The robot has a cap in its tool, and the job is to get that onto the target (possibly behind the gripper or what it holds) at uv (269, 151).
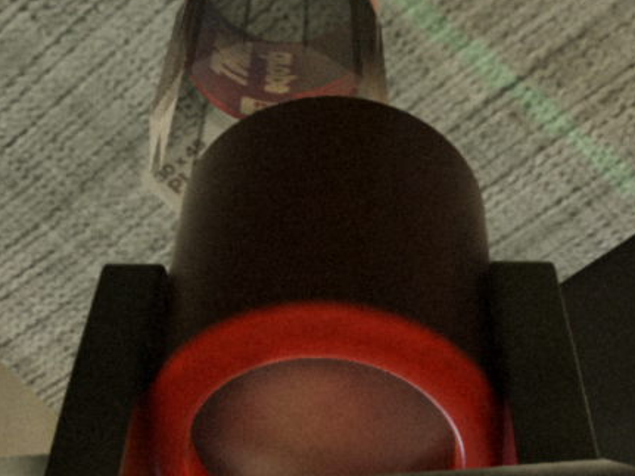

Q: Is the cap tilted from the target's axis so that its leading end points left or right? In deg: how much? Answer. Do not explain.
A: right, 1 degree
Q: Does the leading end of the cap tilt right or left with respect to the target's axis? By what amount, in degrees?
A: right, 1 degree
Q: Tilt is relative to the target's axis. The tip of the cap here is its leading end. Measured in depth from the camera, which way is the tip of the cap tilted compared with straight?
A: Toward the camera
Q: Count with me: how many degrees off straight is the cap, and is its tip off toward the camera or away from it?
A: 4 degrees, toward the camera.
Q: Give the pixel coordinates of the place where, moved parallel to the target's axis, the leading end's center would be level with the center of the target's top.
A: [331, 175]
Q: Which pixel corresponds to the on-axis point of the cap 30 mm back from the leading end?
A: [329, 399]
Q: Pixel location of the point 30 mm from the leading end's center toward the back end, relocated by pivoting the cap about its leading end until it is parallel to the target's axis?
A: [334, 386]
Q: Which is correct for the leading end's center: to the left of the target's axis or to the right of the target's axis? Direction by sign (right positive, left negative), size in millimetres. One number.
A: 8.4
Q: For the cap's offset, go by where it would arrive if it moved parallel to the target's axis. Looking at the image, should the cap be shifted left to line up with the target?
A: Yes
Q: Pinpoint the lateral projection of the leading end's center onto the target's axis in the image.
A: [266, 199]
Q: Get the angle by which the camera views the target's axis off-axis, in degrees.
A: 31 degrees
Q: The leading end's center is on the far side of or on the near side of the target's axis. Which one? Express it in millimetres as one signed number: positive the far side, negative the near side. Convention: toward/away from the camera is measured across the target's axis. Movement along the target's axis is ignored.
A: 3.5
